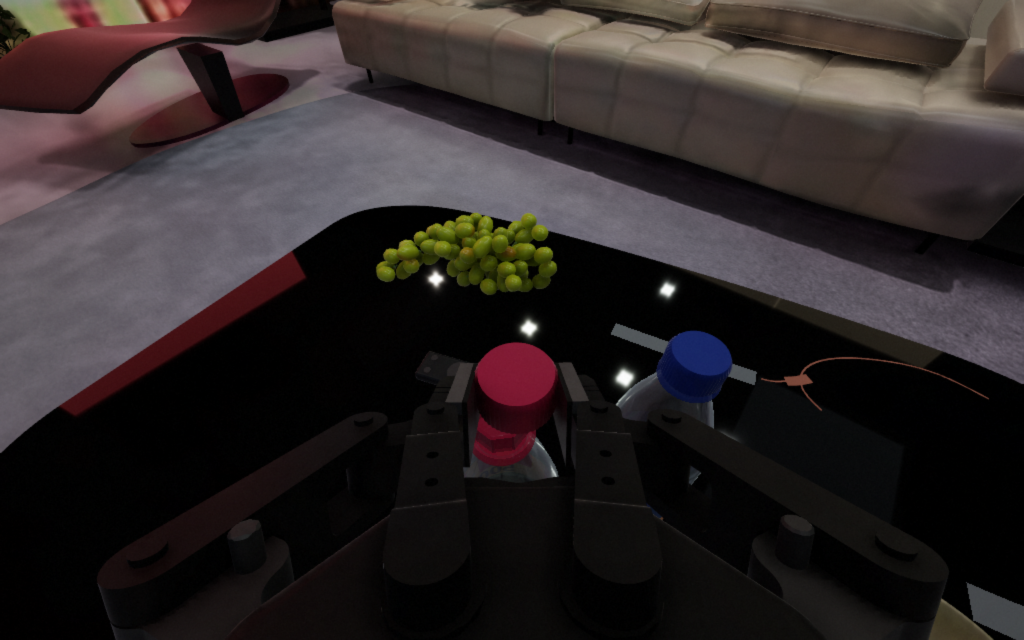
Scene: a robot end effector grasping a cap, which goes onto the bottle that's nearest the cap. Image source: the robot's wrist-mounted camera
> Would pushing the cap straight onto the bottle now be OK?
No. Shift the cap 7 mm left and 6 mm away from the camera. Then guide it straight on.

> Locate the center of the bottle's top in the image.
(499, 413)

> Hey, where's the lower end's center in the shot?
(516, 397)

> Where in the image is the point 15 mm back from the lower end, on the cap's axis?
(516, 373)

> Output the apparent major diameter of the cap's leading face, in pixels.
81 px

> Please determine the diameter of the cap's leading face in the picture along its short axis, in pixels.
69 px

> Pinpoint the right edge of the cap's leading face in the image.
(556, 394)

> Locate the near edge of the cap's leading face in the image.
(519, 434)

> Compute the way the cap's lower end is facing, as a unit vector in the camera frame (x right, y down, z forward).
[0.01, 0.69, 0.73]

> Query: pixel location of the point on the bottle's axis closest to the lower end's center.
(496, 384)

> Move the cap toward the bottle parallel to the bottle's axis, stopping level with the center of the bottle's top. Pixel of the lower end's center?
(517, 425)

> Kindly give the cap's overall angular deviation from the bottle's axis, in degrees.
1 degree
